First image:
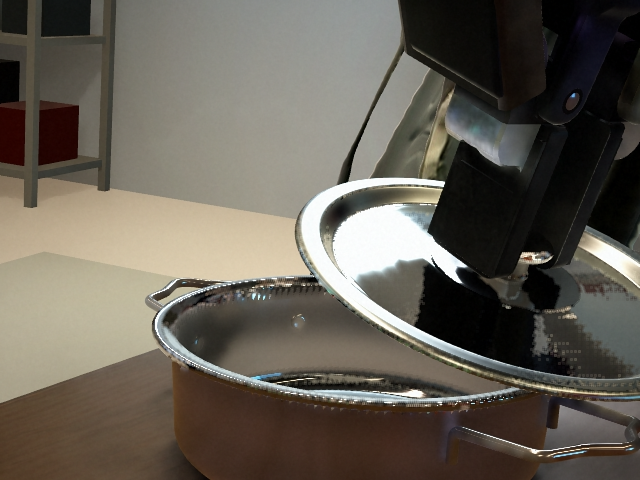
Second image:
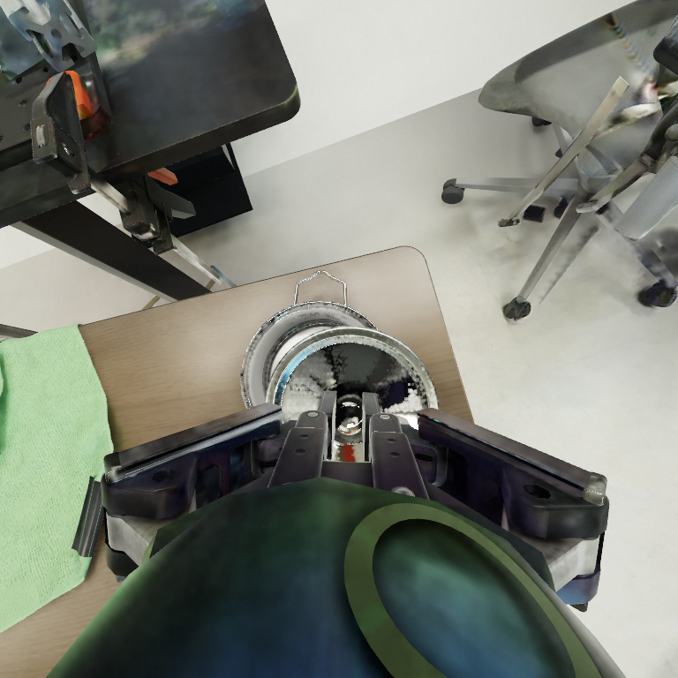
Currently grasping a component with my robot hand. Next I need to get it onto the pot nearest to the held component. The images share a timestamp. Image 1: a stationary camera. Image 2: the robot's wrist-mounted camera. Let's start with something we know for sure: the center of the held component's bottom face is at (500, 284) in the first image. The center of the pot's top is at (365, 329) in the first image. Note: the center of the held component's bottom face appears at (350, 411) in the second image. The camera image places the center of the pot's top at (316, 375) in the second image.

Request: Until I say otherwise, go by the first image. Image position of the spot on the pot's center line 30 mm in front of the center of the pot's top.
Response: (374, 203)

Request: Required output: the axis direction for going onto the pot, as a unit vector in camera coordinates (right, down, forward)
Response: [-0.06, 0.97, 0.22]

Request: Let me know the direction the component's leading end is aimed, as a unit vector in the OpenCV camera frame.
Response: [-0.24, 0.88, 0.42]

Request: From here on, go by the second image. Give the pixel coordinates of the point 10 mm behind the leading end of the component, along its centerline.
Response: (348, 417)

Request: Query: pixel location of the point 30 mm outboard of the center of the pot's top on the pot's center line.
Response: (307, 372)

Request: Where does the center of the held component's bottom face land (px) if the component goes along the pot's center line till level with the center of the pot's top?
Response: (350, 410)

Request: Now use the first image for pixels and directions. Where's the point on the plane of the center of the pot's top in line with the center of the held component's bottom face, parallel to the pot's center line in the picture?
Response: (495, 336)

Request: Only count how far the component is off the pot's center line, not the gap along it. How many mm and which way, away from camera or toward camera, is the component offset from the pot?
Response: 3.5 mm away from the camera.

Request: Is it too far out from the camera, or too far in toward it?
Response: Too far out from the camera, 3.5 mm.

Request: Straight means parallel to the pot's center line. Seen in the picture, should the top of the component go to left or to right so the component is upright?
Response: left

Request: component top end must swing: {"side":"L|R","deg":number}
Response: {"side":"L","deg":11.7}

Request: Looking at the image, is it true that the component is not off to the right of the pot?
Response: No

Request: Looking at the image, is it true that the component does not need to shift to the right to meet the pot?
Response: Yes

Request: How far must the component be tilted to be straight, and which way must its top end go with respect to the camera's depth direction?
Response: 11.1 degrees, top end away from the camera

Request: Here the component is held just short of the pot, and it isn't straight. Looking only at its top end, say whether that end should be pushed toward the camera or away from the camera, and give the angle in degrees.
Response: Away from the camera, 11.1°

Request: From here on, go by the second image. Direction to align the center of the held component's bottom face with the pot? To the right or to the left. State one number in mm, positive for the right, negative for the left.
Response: -21.9

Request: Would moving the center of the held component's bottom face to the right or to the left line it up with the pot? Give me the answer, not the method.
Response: Left

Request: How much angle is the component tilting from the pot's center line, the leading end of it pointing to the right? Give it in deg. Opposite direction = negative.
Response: 1.0
